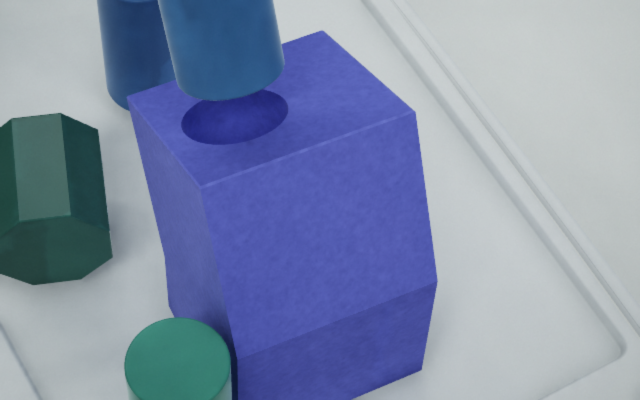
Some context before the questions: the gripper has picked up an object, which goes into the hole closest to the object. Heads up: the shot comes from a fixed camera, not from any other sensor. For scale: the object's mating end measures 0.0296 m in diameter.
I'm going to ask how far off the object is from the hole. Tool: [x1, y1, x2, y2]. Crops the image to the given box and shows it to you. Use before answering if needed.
[80, 0, 340, 260]
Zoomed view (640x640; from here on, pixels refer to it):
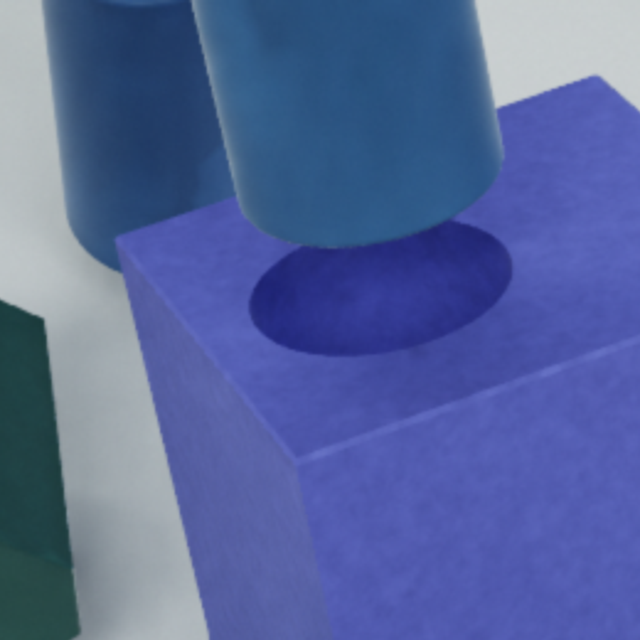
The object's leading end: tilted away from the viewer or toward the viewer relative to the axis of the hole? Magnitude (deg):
away, 1°
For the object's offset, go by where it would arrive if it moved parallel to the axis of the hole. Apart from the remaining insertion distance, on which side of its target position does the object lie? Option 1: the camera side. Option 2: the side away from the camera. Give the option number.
1
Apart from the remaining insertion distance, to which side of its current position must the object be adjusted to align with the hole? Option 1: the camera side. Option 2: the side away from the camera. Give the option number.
2
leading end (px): (371, 179)
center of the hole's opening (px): (380, 285)
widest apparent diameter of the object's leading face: 270 px
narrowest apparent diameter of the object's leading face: 131 px
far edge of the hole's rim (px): (368, 223)
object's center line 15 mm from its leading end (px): (346, 59)
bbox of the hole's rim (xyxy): [250, 218, 512, 356]
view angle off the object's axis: 61°
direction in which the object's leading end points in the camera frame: [0.15, 0.82, 0.56]
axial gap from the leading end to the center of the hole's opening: 20 mm
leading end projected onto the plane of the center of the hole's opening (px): (403, 338)
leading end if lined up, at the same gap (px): (349, 128)
